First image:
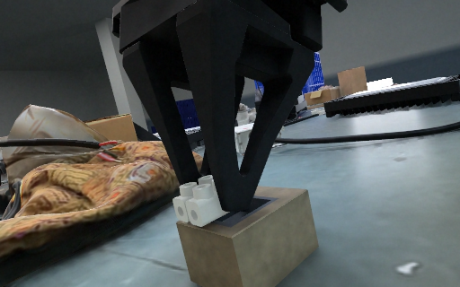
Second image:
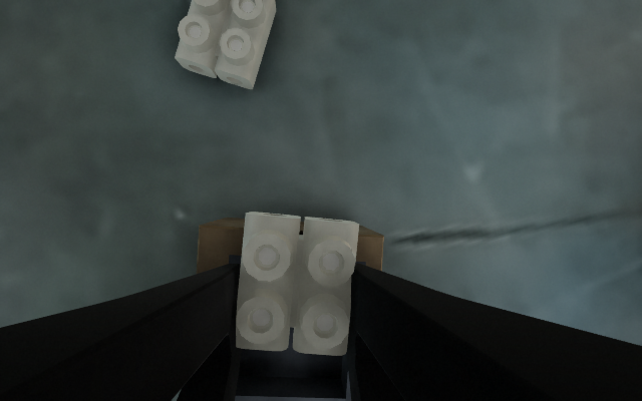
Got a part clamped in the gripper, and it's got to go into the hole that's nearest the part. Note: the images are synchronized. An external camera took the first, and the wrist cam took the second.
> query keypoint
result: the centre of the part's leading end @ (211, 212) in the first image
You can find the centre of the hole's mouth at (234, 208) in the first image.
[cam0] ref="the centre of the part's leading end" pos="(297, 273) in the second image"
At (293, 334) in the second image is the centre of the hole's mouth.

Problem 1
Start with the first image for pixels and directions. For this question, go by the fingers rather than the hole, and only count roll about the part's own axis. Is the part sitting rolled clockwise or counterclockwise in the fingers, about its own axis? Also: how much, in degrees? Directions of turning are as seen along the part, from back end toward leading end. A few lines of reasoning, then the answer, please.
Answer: Across its leading end, its midline runs from (189, 223) to (230, 202)
Square in the fingers, that would run from (191, 223) to (229, 202)
So it's rolled about 5° clockwise
So: Clockwise, 5°
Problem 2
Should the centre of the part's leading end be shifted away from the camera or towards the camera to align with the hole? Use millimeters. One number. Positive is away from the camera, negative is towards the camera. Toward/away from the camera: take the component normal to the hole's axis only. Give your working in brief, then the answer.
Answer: The first image: leading end at (211, 212), hole at (234, 208)
The second image: leading end at (297, 273), hole at (293, 334)
Let g be the gap along the axis, d the offset away from the first image's camera, and s the offset to the right in the first image
s ≈ -11.0 mm
In the first image it looks 0.5 mm out along the axis: 0.94 g + 0.33 d + 0.01 s = 0.5
In the second image it looks 0.3 mm across the axis (right is positive): 0.78 d - 0.63 s = 0.3
Solving: g = 3.6 mm, d = -8.5 mm
So: 8.5
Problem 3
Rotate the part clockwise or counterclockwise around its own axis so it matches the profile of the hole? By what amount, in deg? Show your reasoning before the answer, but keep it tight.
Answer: Across its leading end, its midline runs from (189, 223) to (230, 202)
Matched to the hole, that would run from (190, 223) to (230, 202)
So it's rolled about 2° clockwise
So: Counterclockwise, 2°
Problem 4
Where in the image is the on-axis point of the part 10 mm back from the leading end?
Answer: (206, 191)
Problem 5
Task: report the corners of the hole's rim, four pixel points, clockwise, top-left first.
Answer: (197, 216), (236, 196), (271, 199), (231, 223)
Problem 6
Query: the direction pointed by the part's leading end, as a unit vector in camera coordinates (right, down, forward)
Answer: [0.21, 0.97, 0.13]
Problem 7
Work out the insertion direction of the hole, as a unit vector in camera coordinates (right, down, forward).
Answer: [0.22, 0.97, 0.12]
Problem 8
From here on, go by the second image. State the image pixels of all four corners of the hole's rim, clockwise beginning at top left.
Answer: (240, 268), (353, 274), (345, 398), (232, 395)
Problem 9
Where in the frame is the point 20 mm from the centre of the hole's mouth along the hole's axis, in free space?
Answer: (292, 380)
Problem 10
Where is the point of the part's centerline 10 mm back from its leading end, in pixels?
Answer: (296, 285)
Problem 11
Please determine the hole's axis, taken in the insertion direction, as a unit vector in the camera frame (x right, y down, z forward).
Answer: [-0.06, -0.01, 1.00]
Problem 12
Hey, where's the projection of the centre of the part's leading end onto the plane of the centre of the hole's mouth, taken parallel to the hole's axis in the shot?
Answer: (297, 270)
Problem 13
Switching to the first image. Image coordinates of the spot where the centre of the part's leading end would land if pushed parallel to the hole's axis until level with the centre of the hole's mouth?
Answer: (213, 220)
